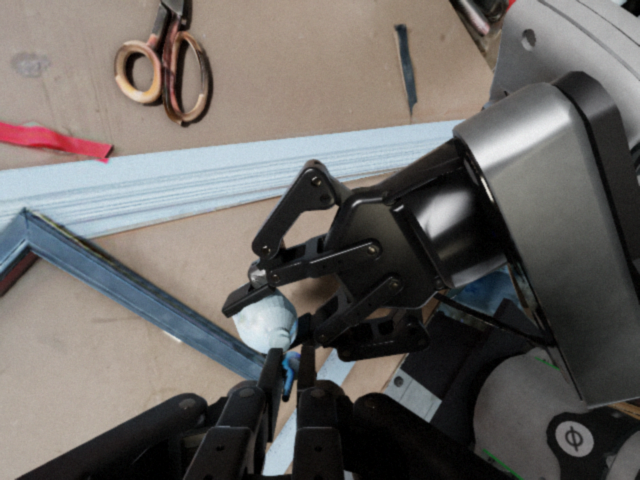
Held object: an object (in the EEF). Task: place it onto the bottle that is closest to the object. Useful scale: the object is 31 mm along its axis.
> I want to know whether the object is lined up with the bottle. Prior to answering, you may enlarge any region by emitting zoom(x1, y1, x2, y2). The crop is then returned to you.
zoom(240, 320, 350, 430)
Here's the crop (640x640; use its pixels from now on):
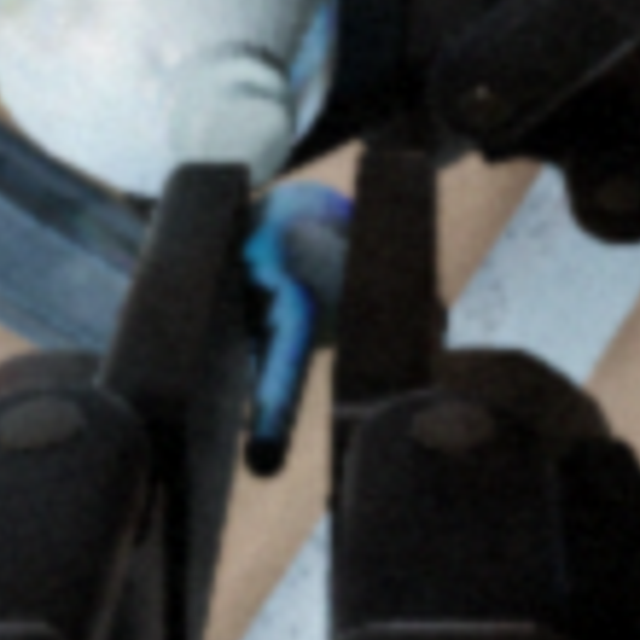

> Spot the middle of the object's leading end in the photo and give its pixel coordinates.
(302, 258)

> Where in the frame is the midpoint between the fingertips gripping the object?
(303, 275)

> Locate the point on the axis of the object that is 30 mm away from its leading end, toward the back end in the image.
(261, 439)

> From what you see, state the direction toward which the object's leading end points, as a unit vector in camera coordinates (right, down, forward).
[0.01, -0.03, 1.00]

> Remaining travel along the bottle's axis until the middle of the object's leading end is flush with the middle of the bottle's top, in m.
0.0178 m

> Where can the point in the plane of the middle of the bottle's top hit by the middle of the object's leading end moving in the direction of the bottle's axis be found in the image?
(243, 169)

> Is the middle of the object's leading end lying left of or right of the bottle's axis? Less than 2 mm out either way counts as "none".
none

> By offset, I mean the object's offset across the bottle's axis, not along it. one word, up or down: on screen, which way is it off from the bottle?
down

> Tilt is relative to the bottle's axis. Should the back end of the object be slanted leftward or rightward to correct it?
It should be slanted rightward.

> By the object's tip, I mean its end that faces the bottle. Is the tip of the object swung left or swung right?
It's swung right.

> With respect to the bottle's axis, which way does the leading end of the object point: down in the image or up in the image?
Down

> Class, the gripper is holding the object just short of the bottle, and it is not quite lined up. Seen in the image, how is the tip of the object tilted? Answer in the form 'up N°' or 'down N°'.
down 5°

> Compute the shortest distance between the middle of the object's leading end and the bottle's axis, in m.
0.0025 m
